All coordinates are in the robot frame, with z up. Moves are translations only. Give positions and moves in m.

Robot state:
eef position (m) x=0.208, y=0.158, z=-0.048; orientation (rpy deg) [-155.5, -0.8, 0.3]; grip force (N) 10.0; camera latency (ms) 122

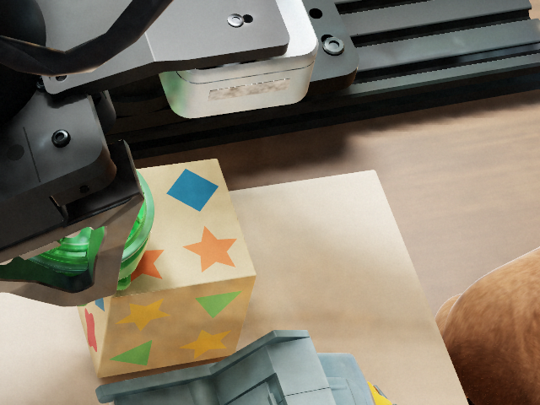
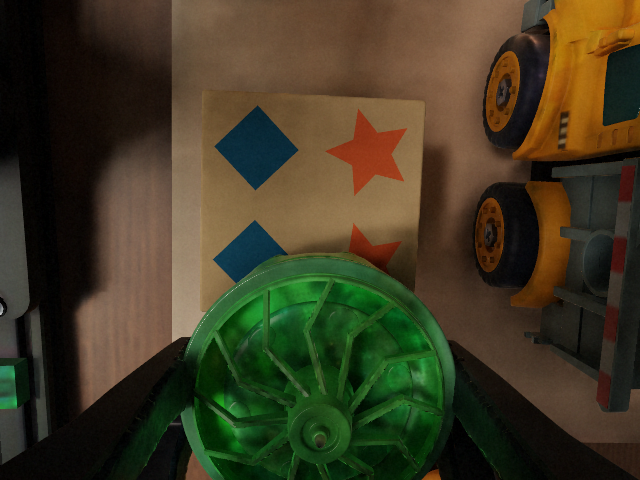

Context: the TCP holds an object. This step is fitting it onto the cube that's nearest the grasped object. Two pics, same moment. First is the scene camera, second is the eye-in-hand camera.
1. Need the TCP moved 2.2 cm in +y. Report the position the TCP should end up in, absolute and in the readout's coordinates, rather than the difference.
x=0.208, y=0.180, z=-0.048
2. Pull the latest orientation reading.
[-155.5, -0.8, 0.3]
